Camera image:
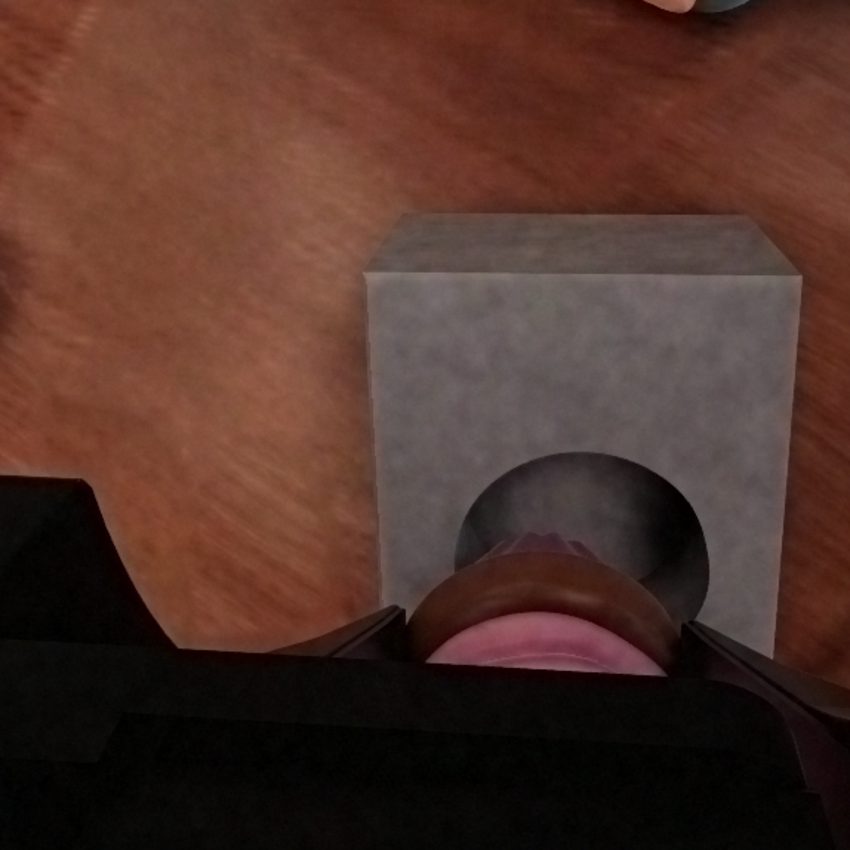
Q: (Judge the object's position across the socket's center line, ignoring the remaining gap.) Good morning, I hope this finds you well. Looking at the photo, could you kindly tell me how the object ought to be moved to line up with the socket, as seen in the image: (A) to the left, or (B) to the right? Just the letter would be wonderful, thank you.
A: B
